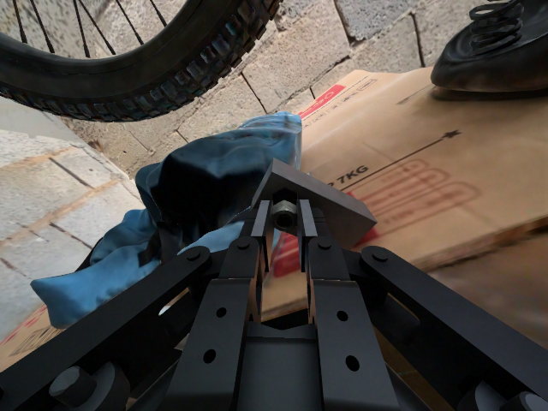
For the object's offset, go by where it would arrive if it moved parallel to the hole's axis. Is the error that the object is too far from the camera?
Yes
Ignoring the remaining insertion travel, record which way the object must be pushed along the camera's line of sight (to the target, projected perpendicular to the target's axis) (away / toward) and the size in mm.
Toward, 2 mm
